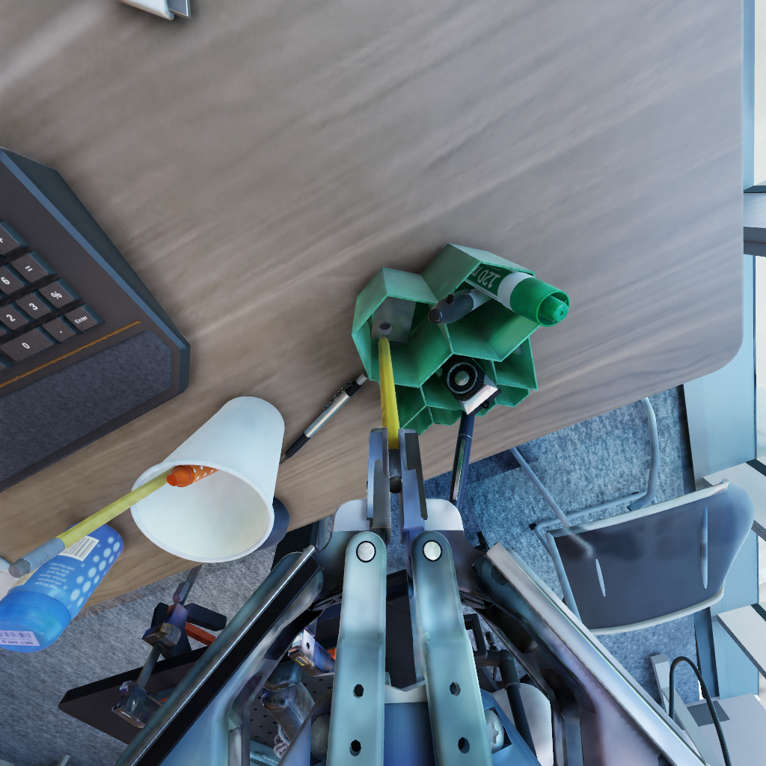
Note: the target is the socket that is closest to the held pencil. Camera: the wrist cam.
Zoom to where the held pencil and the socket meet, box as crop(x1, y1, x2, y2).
crop(330, 300, 430, 400)
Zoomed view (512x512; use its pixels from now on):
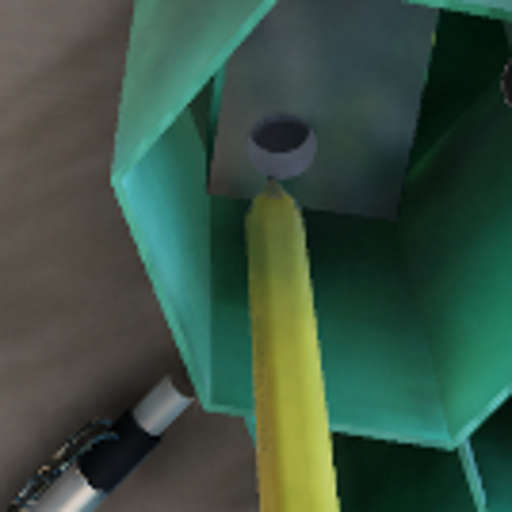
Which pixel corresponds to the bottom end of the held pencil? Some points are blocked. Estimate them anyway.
[270, 176]
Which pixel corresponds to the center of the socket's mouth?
[281, 146]
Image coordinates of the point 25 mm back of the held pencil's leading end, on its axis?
[276, 243]
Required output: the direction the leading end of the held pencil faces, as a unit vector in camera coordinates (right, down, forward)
[-0.03, -0.46, 0.89]
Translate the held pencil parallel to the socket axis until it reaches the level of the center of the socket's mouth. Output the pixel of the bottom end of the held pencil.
[270, 171]
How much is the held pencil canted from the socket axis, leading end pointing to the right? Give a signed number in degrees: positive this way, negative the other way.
0
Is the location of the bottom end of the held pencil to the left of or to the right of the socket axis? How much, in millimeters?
2 mm left
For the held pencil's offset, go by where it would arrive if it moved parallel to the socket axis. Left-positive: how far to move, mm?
-2 mm
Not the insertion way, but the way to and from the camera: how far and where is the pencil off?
4 mm too far from the camera
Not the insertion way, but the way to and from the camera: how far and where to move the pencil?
4 mm closer to the camera
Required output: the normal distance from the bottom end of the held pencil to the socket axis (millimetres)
4
